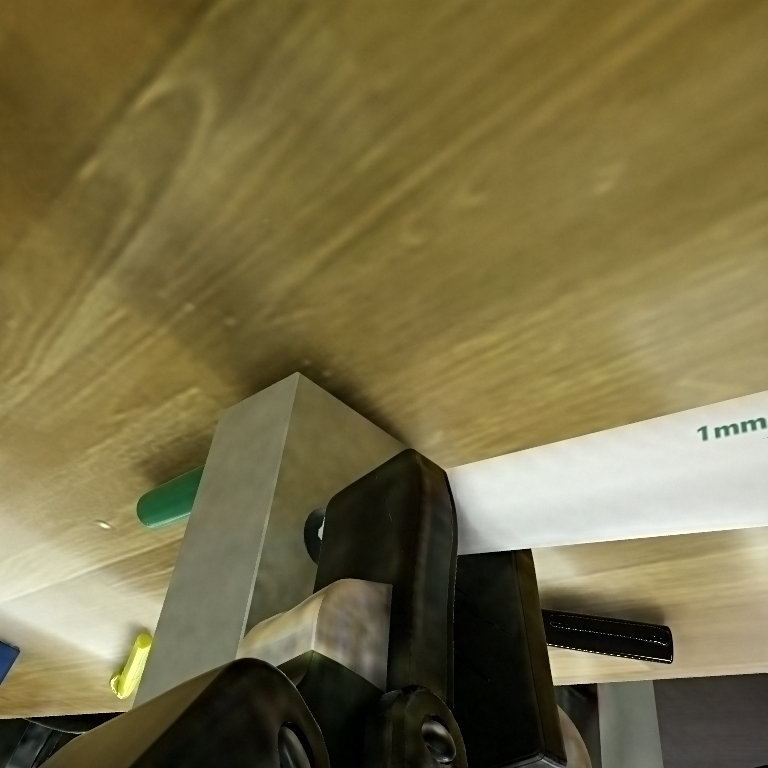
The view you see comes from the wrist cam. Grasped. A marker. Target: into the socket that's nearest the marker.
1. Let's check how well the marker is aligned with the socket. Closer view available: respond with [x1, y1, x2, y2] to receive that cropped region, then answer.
[240, 460, 380, 600]
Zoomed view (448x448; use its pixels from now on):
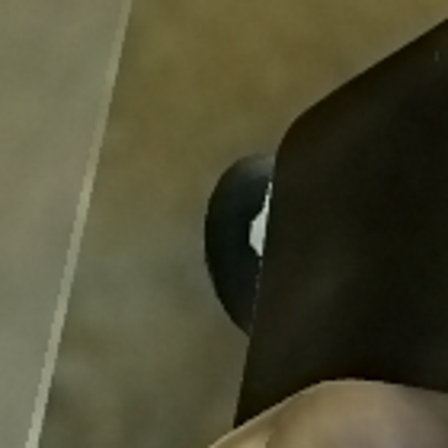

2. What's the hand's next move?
Tilt the marker's tail end 4 degrees up in the image and 9 degrees away from the camera, pivoting on its leading end. Move the marker 0.11 cm down in the image and 0.38 cm away from the camera. Then slide it straight in.
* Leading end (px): [259, 236]
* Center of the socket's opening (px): [277, 249]
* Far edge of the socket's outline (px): [341, 231]
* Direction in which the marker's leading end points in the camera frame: [-0.67, 0.28, 0.69]
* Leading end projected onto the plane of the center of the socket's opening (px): [234, 243]
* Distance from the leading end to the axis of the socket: 0.40 cm
